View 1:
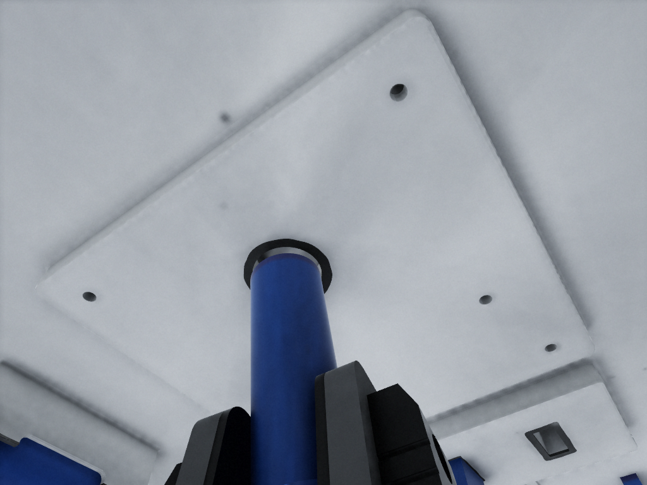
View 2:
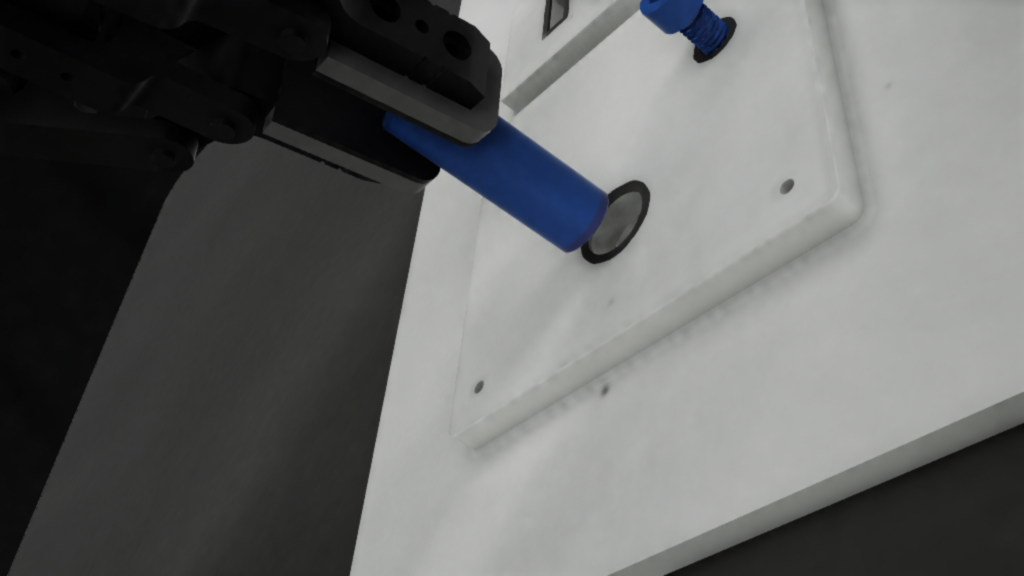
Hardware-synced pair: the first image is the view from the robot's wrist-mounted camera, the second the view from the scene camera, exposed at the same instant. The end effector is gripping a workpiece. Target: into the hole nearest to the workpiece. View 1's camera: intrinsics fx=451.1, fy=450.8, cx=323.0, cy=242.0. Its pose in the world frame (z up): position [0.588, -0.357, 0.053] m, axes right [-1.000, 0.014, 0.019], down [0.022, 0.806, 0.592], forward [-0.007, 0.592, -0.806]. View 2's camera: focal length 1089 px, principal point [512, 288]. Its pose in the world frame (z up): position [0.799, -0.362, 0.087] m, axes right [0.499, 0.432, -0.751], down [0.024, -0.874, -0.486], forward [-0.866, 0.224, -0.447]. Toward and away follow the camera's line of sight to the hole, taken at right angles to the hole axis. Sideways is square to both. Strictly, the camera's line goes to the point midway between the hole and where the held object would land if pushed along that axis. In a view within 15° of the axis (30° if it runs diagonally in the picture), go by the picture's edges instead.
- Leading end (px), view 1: [285, 278]
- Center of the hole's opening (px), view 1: [287, 274]
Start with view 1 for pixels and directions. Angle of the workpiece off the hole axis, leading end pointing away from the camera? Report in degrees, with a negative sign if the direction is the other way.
-2
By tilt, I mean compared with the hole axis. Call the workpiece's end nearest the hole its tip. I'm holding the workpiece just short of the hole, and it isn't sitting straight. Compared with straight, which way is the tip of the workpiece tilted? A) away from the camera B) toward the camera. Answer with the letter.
B
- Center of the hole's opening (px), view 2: [614, 221]
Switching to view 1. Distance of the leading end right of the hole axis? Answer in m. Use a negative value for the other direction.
-0.0003
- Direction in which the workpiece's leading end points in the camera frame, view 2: [0.78, 0.52, 0.34]
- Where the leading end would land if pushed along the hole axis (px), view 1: [287, 261]
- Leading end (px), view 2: [586, 223]
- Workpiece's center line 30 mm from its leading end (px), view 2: [479, 147]
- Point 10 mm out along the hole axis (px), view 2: [582, 198]
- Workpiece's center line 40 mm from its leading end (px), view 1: [302, 445]
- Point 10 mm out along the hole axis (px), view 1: [285, 302]
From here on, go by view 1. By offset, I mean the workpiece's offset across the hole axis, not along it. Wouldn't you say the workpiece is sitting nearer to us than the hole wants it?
Yes
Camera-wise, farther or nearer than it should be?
Nearer
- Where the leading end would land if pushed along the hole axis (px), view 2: [606, 237]
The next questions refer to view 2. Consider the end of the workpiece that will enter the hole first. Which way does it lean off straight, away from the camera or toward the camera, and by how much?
Toward the camera, 7°
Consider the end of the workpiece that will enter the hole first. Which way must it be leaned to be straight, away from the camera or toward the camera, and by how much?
Away from the camera, 7°
